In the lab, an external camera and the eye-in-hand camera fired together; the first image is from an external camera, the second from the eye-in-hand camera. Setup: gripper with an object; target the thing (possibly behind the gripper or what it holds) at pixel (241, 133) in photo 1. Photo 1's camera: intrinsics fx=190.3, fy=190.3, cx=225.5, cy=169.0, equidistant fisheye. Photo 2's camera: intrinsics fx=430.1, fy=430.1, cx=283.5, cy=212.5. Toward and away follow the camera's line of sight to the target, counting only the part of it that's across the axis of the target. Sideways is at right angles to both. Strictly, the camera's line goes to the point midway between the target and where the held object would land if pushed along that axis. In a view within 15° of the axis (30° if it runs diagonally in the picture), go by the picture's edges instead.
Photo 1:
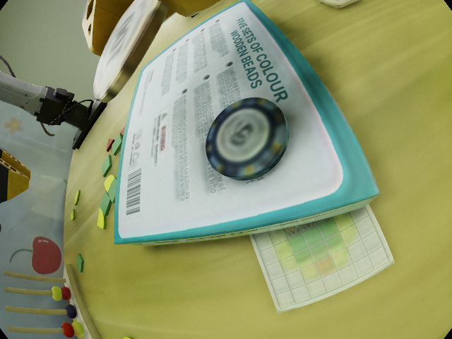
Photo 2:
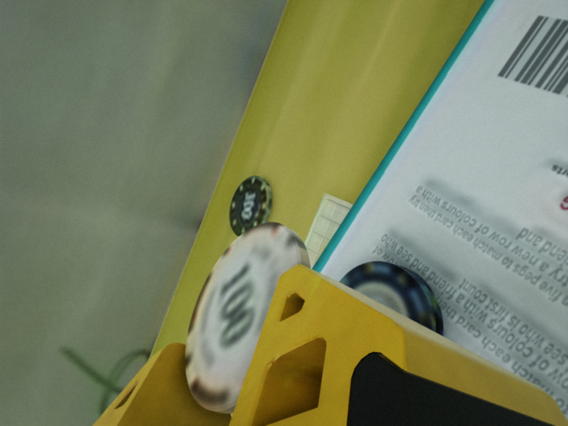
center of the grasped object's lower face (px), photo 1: (129, 40)
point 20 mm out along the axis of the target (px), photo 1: (215, 108)
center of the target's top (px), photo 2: (371, 323)
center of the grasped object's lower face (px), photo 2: (248, 312)
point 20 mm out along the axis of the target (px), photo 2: (329, 319)
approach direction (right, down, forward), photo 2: [0.73, 0.23, 0.64]
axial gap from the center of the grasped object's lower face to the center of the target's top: 5.7 cm
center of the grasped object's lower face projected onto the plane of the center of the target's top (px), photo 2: (398, 327)
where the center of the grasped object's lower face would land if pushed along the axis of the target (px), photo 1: (228, 124)
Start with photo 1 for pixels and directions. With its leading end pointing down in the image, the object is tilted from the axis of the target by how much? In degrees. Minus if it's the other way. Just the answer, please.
-12
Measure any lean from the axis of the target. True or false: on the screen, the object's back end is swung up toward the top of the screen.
False
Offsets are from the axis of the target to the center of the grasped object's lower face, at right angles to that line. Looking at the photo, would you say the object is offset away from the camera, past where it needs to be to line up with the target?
Yes
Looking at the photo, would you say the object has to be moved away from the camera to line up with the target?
No
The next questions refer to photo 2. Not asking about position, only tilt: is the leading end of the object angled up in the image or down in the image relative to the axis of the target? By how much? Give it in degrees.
13° down
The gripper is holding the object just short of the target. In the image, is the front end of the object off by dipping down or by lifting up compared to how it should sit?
down
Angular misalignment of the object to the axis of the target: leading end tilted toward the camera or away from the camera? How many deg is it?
6° toward
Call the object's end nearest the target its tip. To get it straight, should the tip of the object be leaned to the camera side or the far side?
Lean it 6° to the far side.
